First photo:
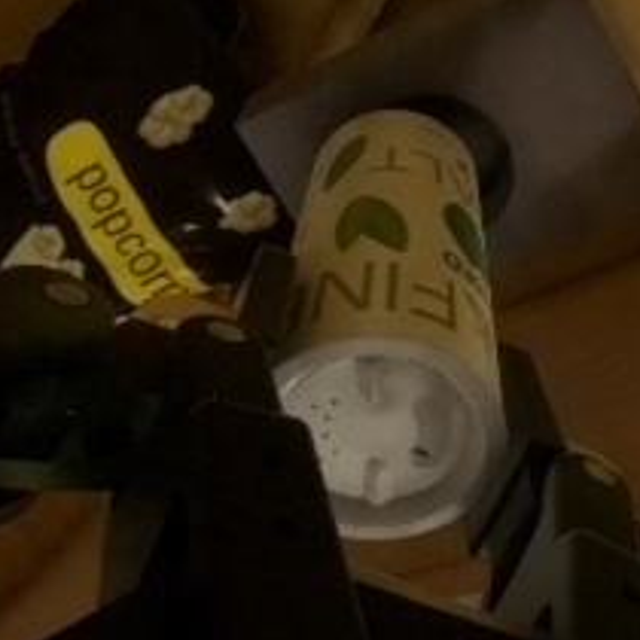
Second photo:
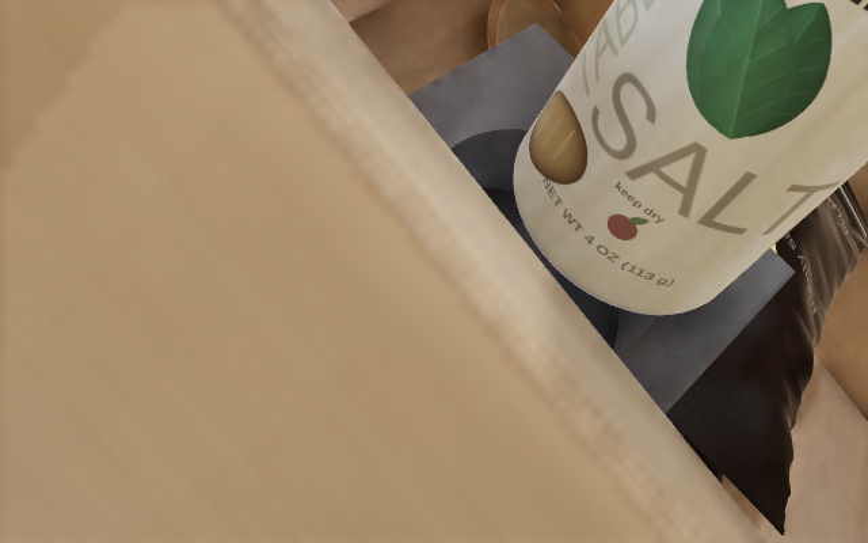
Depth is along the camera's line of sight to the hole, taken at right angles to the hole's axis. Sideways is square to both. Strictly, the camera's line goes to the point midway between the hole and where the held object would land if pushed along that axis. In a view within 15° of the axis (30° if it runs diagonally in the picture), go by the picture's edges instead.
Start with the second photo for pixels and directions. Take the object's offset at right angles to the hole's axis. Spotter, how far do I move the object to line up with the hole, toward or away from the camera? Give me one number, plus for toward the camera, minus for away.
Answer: +5 mm
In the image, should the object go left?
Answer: Yes
